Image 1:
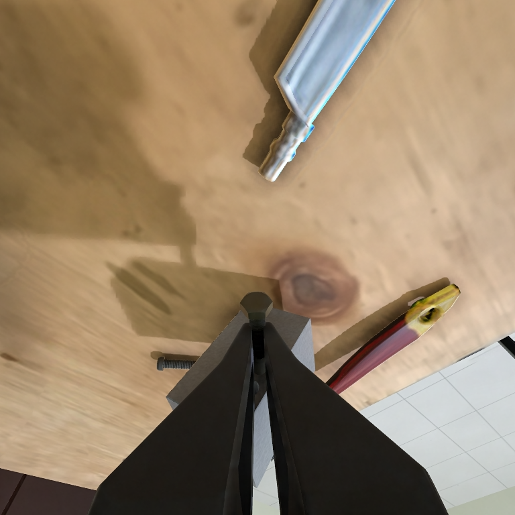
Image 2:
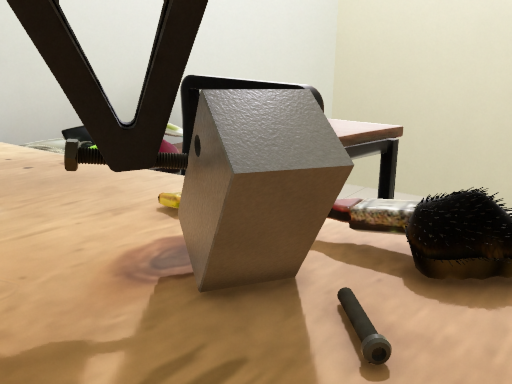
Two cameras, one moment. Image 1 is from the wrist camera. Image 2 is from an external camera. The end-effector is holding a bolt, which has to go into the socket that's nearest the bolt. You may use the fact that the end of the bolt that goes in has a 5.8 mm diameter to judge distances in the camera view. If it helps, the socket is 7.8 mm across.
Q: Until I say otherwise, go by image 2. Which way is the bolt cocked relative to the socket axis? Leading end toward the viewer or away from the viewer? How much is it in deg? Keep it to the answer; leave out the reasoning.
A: Toward, 6°
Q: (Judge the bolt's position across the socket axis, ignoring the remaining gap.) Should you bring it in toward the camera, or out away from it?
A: In toward the camera
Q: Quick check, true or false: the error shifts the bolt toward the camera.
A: False
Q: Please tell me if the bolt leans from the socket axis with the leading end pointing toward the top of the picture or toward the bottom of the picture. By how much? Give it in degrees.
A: Down, 7°
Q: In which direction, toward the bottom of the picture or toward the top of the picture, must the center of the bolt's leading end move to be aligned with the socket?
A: Up
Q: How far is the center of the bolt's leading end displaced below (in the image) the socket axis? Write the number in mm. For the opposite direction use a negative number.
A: +5
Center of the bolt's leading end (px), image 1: (259, 369)
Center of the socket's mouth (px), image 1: (249, 388)
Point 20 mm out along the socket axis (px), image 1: (240, 356)
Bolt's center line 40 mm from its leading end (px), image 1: (256, 303)
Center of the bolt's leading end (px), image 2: (186, 161)
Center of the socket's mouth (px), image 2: (197, 145)
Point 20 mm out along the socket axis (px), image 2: (139, 148)
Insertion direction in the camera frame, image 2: [0.92, -0.08, 0.37]
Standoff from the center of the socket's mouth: 3 mm
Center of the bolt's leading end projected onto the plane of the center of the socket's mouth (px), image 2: (193, 161)
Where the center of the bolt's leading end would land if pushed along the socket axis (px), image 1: (260, 373)
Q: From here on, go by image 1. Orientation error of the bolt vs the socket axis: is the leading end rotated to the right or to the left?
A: Left
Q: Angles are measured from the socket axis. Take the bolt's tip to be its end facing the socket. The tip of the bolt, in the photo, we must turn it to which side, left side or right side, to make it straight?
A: right
